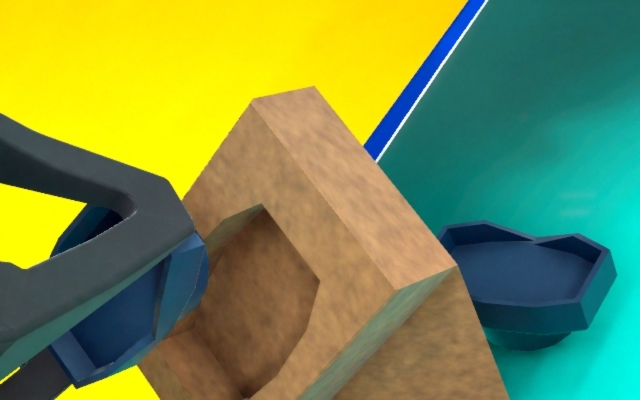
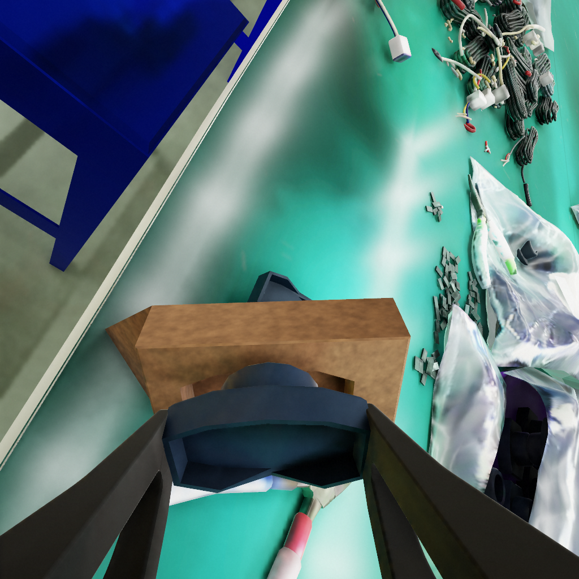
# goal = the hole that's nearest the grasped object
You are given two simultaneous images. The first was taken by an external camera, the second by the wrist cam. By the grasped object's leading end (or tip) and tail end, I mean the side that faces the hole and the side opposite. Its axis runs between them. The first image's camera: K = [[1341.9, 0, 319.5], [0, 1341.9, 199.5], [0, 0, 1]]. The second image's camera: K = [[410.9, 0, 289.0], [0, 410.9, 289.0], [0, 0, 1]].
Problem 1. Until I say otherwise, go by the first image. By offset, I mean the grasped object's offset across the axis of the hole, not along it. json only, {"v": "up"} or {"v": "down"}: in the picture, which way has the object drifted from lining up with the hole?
{"v": "up"}
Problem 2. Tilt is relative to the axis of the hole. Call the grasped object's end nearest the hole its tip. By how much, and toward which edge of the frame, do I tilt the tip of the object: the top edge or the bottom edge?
2° toward the bottom edge
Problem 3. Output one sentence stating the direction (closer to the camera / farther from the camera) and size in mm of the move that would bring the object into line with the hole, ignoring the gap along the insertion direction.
Move it 6 mm closer to the camera.
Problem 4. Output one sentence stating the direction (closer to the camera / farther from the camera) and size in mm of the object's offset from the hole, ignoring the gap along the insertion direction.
The object is 6 mm farther from the camera.
